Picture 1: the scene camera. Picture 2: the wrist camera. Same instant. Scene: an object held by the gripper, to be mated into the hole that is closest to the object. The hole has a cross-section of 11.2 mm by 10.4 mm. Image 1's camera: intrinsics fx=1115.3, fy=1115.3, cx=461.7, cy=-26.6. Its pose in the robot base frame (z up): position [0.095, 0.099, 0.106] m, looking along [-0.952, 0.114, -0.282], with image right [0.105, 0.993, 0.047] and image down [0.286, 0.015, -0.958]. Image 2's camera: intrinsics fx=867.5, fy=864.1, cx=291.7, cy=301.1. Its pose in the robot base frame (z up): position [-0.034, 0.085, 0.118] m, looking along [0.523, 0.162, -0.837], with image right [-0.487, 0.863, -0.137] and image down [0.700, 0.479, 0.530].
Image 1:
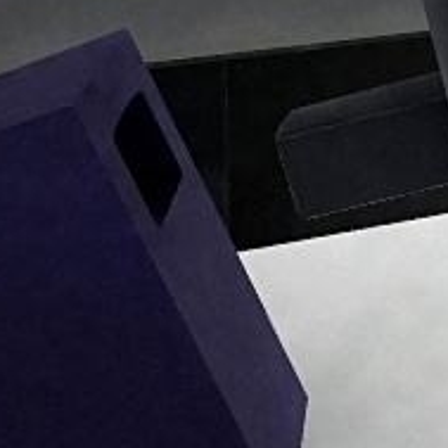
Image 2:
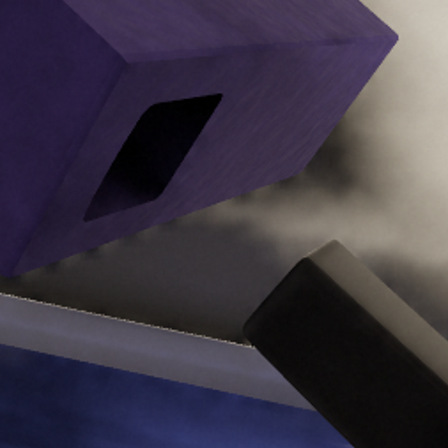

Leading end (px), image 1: [294, 164]
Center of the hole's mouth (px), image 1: [149, 155]
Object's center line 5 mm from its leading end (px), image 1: [345, 150]
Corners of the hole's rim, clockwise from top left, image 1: [139, 84], [183, 174], [159, 231], [109, 133]
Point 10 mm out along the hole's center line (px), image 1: [247, 119]
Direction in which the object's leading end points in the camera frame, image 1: [-0.96, 0.27, 0.07]
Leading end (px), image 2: [285, 282]
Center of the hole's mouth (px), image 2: [152, 157]
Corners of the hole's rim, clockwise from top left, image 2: [145, 105], [226, 92], [158, 198], [76, 224]
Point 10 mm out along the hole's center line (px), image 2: [246, 247]
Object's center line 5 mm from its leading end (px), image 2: [332, 325]
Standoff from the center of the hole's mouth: 13.0 mm
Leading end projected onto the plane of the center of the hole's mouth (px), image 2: [172, 173]
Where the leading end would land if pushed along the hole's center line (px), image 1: [164, 210]
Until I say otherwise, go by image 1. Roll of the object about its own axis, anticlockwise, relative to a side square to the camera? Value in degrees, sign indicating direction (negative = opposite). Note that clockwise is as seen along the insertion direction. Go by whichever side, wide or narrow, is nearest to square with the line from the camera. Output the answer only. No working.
16
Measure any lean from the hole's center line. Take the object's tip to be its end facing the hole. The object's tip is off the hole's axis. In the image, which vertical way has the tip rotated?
Up
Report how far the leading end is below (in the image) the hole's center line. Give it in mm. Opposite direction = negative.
5.3
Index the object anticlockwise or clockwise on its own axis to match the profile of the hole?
Anticlockwise
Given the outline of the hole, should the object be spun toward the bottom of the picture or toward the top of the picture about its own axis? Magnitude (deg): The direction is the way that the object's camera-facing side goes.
Down, 8°
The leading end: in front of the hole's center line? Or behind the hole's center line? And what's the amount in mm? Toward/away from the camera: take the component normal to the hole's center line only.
In front, 0.8 mm
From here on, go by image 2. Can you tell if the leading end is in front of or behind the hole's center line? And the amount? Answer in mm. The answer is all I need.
Behind, 5.4 mm
